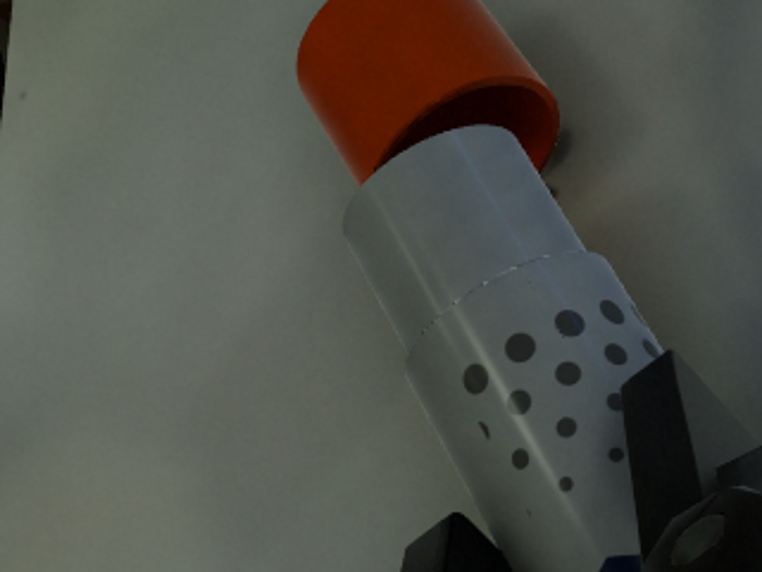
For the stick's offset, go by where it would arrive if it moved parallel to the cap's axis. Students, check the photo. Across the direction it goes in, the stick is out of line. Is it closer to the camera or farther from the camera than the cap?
Closer

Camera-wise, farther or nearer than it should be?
Nearer

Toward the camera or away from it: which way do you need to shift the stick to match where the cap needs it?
Away

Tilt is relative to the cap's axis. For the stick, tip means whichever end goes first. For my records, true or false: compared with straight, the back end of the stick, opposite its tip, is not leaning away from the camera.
False

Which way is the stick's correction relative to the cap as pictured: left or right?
Right

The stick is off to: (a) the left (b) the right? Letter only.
a
